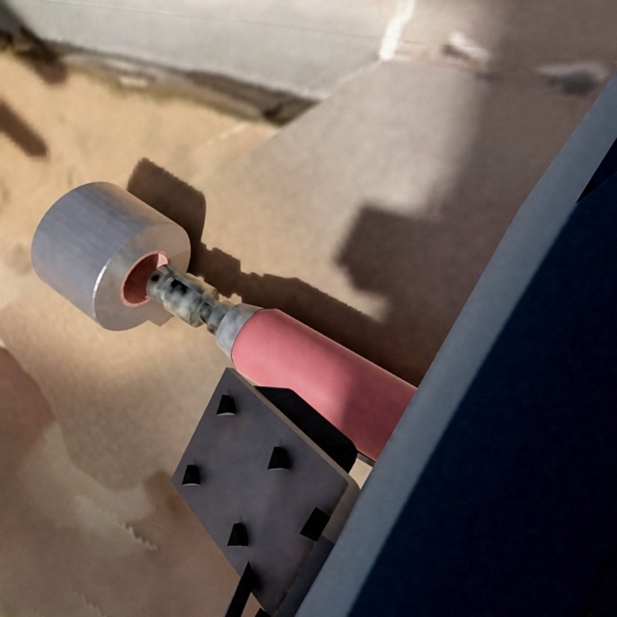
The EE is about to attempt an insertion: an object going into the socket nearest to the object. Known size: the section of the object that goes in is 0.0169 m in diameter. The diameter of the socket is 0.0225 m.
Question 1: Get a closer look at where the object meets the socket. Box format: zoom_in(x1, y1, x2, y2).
zoom_in(80, 220, 270, 410)
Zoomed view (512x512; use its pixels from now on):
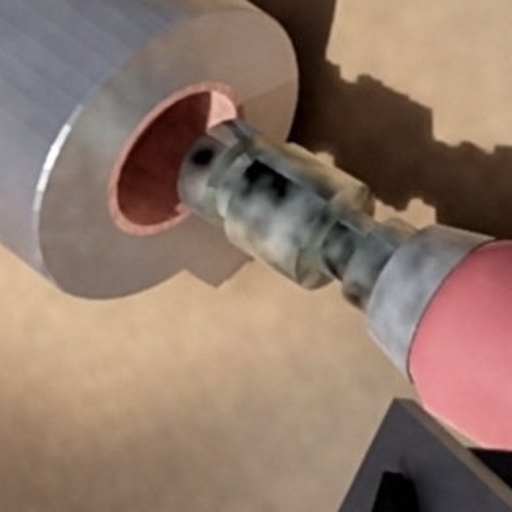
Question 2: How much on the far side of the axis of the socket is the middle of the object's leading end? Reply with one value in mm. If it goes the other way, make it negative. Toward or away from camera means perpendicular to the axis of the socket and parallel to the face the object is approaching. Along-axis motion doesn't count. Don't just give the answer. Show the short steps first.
Leading end at (211, 161), socket at (179, 159)
Gap along the axis ≈ 1.8 mm
Pushed straight in, it lands at (202, 155)
Its miss has a component of 15.7 px to the far side
Scale that way ≈ 3.85 px/mm
Offset = 15.7 / 3.85 = 4.1 mm
Answer: 4.1
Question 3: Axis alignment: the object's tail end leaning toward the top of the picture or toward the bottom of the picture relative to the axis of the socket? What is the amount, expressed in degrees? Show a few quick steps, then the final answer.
Leading end at (211, 161)
30 mm back along its center line: (369, 257)
If it were straight, that would be at (364, 269)
The difference has a component of 12.3 px toward the top of the picture
At about 7.17 px/mm, that's 12.3 / 7.17 = 1.7 mm
Its tail end leans asin(1.7 / 30) = 3° that way, so its leading end points toward the bottom of the picture
Answer: Up, 3°
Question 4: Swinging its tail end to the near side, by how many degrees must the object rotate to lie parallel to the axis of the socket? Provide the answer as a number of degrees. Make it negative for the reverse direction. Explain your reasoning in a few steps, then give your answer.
Leading end at (211, 161)
30 mm back along its center line: (369, 257)
If it were straight, that would be at (364, 269)
The difference has a component of 3.0 px to the near side
At about 2.94 px/mm, that's 3.0 / 2.94 = 1.0 mm
Its tail end leans asin(1.0 / 30) = 2° that way, so its leading end points to the far side
Answer: -2
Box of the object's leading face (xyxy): [172, 115, 247, 206]
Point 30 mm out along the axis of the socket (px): (334, 269)
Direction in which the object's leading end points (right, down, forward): [-0.83, -0.47, 0.30]
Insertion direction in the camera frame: [-0.81, -0.52, 0.27]
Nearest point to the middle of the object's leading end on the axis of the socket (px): (188, 165)
